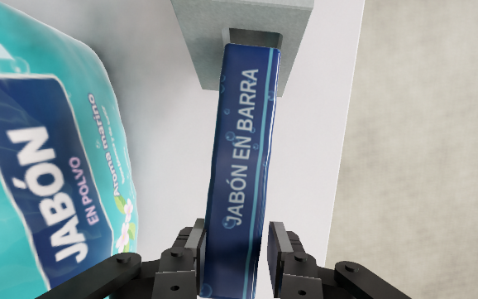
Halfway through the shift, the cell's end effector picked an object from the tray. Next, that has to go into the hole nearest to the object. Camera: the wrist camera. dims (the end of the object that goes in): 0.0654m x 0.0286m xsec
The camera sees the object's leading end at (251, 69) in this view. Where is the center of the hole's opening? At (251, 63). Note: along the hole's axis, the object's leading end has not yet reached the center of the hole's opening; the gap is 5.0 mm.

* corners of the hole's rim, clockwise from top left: (221, 26), (284, 33), (271, 88), (228, 83)
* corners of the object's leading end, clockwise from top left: (225, 39), (281, 46), (268, 90), (229, 85)
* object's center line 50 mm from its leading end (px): (241, 155)
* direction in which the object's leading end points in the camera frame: [0.11, -0.99, 0.01]
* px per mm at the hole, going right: 1.7
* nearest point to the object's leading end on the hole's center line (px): (250, 71)
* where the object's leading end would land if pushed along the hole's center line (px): (252, 61)
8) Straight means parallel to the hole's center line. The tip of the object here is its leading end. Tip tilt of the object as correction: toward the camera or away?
As correction, the tip should be tilted 3° away from the camera.
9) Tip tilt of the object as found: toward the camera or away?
As found, the tip is tilted 3° toward the camera.
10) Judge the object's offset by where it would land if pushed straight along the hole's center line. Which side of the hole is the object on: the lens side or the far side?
the lens side
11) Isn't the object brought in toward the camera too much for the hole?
Yes
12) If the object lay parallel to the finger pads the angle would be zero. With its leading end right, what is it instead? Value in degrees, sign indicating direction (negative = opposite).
4
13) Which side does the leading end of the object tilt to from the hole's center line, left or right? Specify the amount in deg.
right, 1°
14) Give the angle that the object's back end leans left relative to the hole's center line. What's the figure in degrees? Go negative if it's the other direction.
1
